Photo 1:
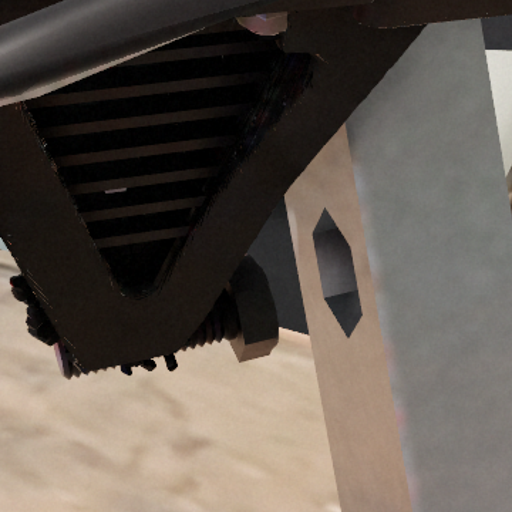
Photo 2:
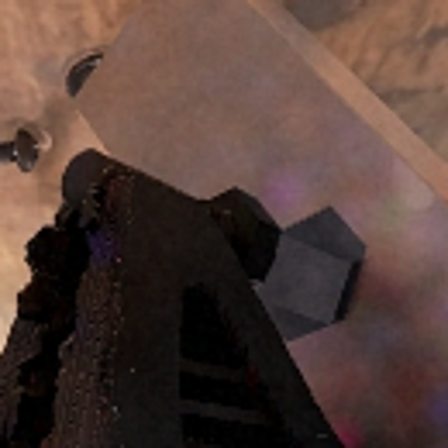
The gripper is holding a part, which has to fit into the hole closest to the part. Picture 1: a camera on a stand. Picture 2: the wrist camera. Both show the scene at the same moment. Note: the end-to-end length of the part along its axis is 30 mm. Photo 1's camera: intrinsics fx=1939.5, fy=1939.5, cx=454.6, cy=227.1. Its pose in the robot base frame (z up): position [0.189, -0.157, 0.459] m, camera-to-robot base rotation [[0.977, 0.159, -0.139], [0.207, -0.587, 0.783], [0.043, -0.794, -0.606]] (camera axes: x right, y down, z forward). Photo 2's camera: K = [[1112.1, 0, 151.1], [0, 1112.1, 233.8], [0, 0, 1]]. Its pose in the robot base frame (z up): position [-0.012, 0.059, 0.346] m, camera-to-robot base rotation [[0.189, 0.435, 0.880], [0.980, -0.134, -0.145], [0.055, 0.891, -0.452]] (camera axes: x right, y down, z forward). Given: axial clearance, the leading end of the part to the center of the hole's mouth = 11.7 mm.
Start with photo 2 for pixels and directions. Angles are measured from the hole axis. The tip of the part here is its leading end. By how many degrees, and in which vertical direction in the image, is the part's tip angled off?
2° down
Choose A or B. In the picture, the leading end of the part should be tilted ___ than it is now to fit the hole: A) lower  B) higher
B
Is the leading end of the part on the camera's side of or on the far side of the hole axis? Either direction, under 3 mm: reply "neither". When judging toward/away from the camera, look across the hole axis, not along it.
neither
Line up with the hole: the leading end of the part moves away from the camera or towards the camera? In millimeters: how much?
2 mm towards
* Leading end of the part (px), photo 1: (265, 303)
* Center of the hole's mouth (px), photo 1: (336, 273)
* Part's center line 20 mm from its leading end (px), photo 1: (129, 337)
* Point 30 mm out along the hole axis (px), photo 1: (137, 320)
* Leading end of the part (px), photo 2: (243, 251)
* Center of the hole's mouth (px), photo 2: (309, 273)
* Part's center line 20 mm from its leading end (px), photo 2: (138, 203)
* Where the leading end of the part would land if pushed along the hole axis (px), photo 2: (298, 272)
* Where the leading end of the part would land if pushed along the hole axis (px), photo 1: (341, 285)
